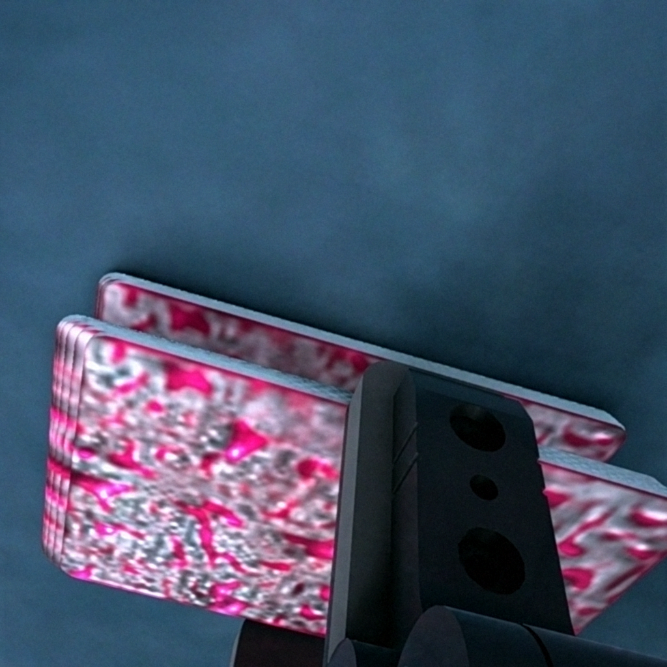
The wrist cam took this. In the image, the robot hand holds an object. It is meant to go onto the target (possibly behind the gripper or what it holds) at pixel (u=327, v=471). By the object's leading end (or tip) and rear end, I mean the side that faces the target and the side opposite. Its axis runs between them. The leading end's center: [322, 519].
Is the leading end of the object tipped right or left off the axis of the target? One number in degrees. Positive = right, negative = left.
0
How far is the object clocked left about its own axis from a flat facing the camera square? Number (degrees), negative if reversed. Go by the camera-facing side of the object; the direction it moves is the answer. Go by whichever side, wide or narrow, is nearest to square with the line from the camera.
-12
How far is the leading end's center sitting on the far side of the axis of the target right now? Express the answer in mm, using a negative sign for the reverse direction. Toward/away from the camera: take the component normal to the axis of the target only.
-5
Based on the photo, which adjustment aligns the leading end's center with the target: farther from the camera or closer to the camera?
Farther
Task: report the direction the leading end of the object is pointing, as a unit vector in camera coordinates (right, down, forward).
[0.09, -0.63, 0.77]
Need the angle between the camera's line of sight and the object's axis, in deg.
54°
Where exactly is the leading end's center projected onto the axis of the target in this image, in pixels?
[320, 539]
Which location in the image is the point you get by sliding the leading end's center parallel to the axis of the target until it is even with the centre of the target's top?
[330, 451]
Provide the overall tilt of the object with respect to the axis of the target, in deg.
0°
